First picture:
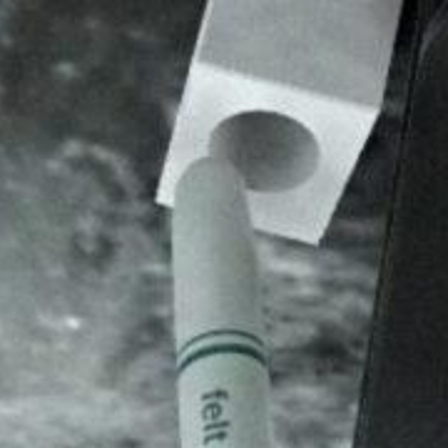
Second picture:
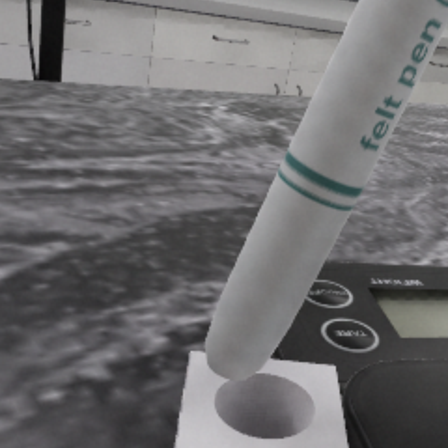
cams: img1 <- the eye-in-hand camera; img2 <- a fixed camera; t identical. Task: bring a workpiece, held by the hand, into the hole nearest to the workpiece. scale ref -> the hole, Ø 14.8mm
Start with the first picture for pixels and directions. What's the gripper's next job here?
Swing the workpiece's back end 14° left and 3° away from the camera, pivoting on its leading end. Shift the workpiece 6.5 mm right. Then guide it straight in.
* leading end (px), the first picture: x=208, y=170
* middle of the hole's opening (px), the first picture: x=263, y=152
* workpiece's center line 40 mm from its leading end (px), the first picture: x=227, y=426
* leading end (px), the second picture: x=226, y=370
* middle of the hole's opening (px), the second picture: x=265, y=404
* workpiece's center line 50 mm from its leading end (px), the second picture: x=386, y=46
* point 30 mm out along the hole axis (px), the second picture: x=306, y=222
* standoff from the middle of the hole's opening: 5.3 mm
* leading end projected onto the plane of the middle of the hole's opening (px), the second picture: x=220, y=399
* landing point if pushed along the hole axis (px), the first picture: x=215, y=139
